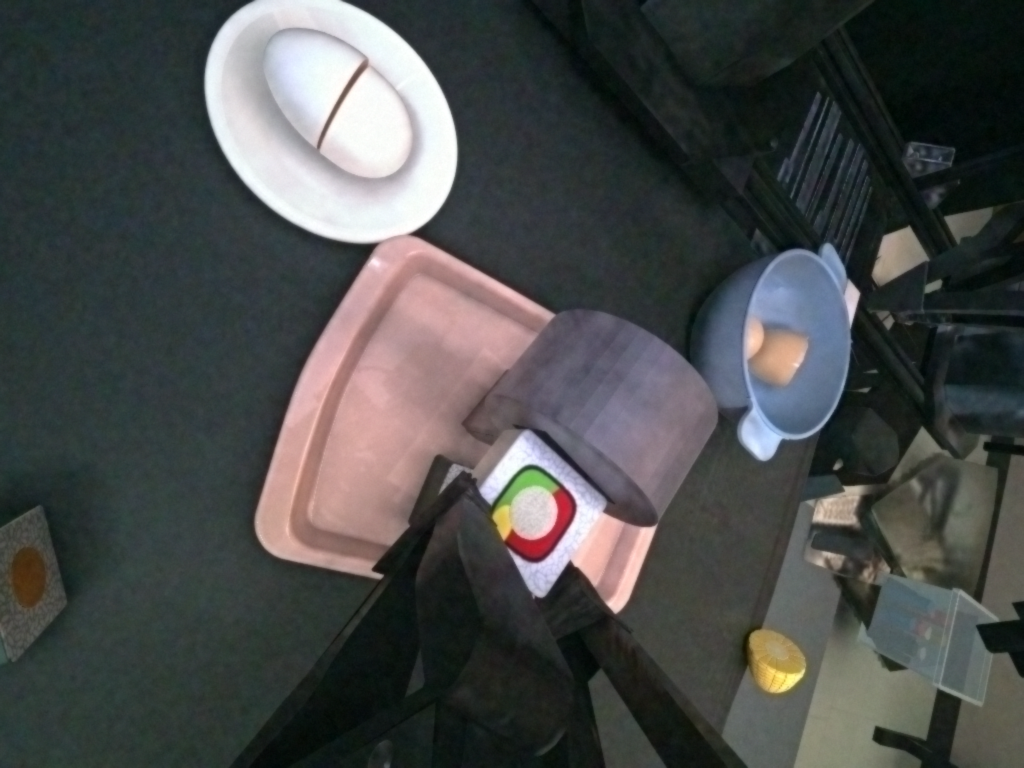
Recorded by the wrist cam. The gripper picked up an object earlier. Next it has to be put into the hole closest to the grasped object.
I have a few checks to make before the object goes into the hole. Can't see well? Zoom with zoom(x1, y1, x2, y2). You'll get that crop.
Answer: zoom(470, 380, 670, 580)
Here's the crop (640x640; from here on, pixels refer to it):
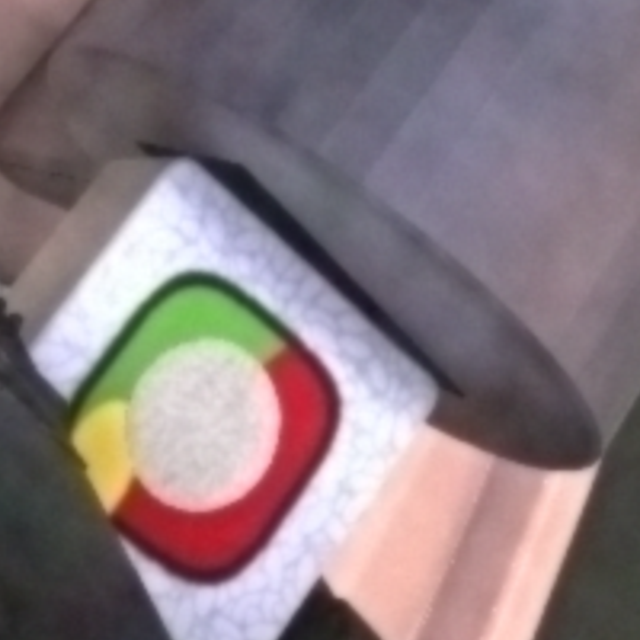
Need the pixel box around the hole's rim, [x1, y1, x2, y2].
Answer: [132, 139, 470, 400]
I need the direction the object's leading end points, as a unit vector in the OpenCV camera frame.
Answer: [0.61, -0.74, 0.29]
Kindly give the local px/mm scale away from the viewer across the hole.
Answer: 2.2
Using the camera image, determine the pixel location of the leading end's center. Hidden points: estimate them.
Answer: (274, 262)
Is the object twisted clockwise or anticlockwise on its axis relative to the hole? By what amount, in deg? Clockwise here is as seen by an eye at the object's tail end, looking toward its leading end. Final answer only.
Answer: 12.0° anticlockwise
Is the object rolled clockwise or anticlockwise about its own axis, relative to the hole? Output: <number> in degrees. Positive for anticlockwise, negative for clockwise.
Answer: 12.0
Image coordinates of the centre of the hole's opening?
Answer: (297, 267)
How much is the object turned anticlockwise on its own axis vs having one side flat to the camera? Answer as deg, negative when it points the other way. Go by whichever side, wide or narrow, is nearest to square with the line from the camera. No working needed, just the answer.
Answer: -21.2
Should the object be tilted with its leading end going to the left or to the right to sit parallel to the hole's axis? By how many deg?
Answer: 0.1° left
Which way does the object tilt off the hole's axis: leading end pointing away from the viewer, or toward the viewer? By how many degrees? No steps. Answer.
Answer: 0.7° toward
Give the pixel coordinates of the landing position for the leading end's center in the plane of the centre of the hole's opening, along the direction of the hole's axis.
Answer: (280, 254)
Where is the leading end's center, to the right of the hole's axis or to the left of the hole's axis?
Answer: Left
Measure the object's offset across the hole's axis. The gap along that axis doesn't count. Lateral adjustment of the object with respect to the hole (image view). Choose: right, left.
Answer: Right
